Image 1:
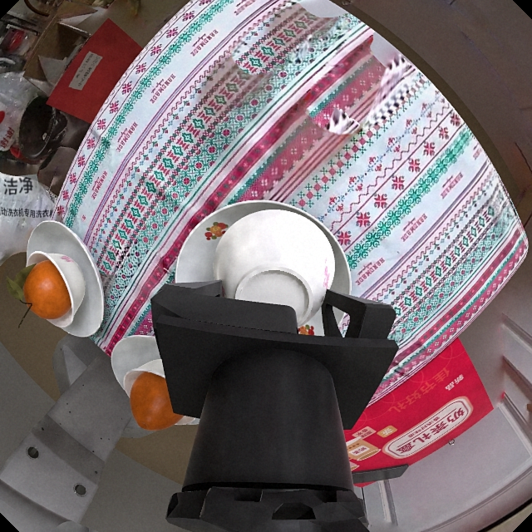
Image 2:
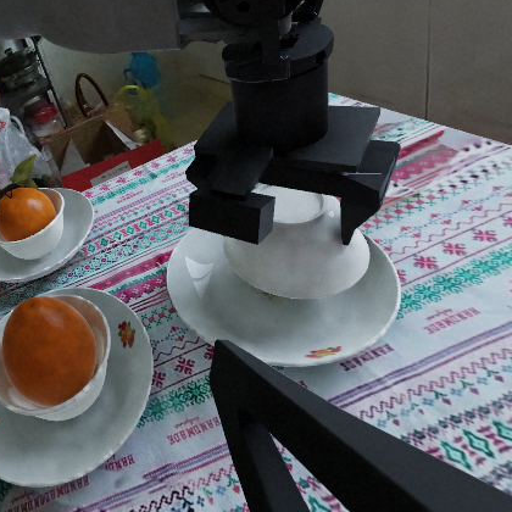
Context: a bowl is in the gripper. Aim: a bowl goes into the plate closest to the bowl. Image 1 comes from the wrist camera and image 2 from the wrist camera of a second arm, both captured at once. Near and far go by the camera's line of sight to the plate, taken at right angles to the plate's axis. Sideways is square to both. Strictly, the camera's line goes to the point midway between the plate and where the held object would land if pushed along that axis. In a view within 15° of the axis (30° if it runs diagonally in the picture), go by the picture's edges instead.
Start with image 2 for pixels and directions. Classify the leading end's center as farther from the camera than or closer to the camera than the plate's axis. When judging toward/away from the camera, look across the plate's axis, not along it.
farther

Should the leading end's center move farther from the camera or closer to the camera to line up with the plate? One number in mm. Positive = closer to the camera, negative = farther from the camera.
21.8

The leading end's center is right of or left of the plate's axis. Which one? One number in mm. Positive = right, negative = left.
20.7

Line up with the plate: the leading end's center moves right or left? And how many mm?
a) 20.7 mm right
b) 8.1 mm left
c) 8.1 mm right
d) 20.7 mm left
d

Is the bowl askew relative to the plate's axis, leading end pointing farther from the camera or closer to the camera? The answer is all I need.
farther

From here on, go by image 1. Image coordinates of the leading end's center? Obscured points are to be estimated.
(274, 270)

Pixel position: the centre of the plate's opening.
(259, 293)

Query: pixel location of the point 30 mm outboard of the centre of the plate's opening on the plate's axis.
(256, 308)

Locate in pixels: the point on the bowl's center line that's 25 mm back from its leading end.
(274, 282)

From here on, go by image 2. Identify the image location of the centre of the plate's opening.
(267, 270)

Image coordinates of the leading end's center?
(290, 246)

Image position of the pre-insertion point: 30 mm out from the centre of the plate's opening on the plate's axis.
(263, 245)

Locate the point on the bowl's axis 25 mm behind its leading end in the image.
(289, 227)

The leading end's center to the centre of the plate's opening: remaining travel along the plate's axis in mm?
6.0 mm

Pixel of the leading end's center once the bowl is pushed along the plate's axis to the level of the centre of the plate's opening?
(291, 251)

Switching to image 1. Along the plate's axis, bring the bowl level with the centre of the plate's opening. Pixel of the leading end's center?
(274, 268)
